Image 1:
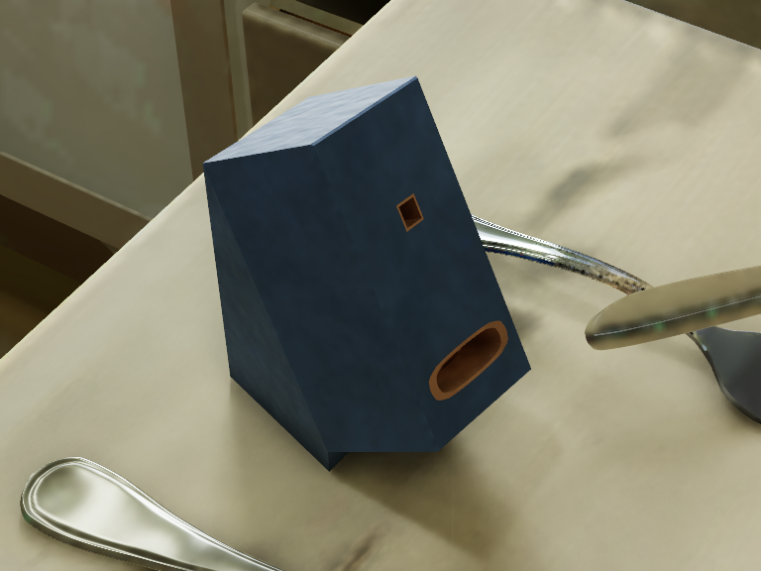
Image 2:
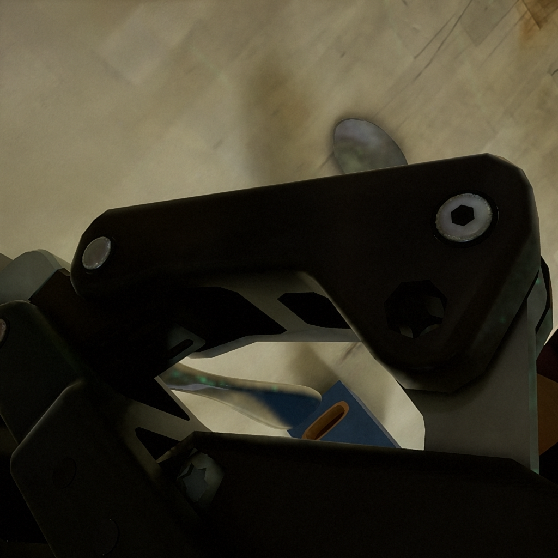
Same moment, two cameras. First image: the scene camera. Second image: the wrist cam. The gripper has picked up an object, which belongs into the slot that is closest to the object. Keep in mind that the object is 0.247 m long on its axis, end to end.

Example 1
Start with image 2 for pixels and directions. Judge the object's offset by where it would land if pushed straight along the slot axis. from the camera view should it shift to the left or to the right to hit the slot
to the left

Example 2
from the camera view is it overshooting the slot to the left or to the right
to the right

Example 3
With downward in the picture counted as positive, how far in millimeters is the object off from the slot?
+5.0 mm

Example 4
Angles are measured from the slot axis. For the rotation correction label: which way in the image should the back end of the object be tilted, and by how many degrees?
Right, 2°

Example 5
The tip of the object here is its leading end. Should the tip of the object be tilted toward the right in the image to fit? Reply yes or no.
no

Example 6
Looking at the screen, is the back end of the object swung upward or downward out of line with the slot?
downward
